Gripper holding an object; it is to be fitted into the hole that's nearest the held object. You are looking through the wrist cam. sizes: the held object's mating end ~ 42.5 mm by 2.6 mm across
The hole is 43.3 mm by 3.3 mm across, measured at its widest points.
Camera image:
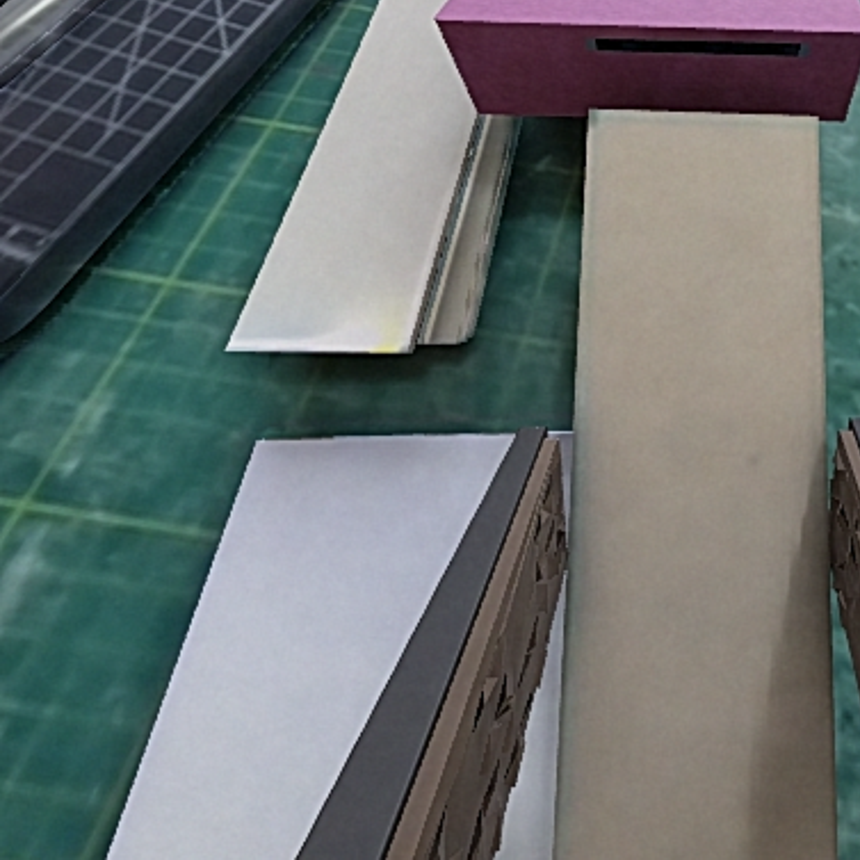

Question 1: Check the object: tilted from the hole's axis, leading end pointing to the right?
No
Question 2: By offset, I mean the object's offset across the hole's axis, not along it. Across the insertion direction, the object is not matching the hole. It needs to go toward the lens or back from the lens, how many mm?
Toward the lens, 1.7 mm.
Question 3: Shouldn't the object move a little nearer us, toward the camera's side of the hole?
Yes
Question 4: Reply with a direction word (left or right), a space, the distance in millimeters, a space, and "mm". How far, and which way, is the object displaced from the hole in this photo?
right 1.6 mm
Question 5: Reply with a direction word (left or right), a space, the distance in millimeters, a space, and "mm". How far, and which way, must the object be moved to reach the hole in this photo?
left 1.6 mm
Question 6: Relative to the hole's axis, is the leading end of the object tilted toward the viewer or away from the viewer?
Toward
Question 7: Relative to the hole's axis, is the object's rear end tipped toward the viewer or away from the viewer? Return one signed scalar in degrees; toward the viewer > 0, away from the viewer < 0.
-34
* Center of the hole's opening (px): x=698, y=47
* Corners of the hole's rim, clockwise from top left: x=594, y=37, x=800, y=43, x=798, y=56, x=597, y=50
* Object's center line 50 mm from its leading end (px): x=701, y=400
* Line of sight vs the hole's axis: 35°
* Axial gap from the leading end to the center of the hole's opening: 17.9 mm
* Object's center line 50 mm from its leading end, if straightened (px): x=694, y=411
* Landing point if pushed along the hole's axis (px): x=705, y=54
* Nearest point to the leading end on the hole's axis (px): x=695, y=103
